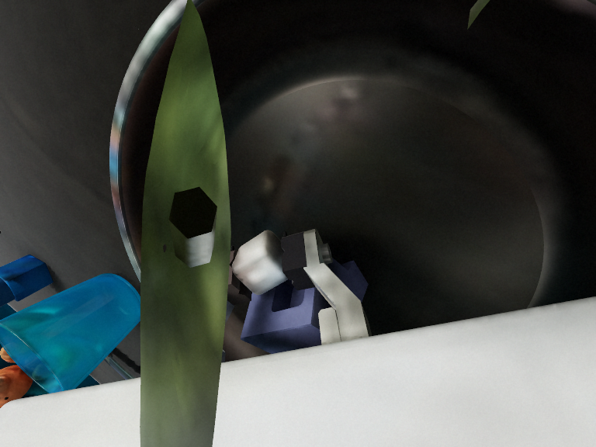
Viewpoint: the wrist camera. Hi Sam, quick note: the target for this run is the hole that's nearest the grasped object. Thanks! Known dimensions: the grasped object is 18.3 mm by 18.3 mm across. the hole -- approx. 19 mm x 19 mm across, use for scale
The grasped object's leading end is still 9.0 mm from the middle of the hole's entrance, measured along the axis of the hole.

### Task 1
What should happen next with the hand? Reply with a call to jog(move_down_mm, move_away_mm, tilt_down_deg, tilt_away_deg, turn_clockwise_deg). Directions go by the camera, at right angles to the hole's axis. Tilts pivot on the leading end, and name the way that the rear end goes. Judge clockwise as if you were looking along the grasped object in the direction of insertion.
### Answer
jog(1.6, -0.2, 11, -7, 17)

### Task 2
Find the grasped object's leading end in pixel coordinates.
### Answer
(277, 276)

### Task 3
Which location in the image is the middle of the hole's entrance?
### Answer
(289, 288)

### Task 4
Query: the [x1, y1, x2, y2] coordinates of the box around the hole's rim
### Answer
[270, 265, 308, 313]

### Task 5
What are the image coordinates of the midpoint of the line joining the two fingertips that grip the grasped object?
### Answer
(265, 249)

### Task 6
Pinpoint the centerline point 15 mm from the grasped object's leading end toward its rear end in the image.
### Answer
(254, 252)

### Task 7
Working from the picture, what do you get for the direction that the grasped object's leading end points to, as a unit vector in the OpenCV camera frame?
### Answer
[0.60, 0.71, 0.36]

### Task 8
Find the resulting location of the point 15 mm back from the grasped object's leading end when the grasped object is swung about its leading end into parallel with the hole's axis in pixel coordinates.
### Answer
(251, 259)

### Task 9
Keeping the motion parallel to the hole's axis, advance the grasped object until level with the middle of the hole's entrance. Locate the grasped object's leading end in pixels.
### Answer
(291, 285)
